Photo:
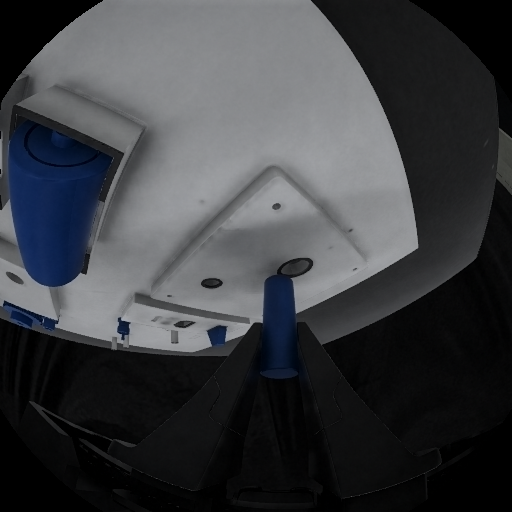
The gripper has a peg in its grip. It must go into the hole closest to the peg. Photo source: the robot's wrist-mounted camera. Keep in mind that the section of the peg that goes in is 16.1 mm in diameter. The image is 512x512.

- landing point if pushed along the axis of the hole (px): [275, 270]
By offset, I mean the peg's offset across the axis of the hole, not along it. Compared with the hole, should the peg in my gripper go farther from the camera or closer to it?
It should go farther from the camera.
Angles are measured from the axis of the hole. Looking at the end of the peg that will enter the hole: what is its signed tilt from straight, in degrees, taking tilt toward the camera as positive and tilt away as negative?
-17°
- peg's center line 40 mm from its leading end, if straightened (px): [295, 356]
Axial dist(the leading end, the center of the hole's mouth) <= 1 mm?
no
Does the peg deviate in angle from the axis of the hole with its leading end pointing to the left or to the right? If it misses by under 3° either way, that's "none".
right
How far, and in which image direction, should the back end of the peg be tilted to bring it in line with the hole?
8° to the right
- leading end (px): [278, 283]
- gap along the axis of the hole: 8.4 mm
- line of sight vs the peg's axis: 49°
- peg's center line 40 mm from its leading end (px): [279, 352]
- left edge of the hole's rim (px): [281, 272]
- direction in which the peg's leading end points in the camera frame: [0.06, -0.66, 0.75]
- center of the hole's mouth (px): [295, 268]
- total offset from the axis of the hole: 12.1 mm
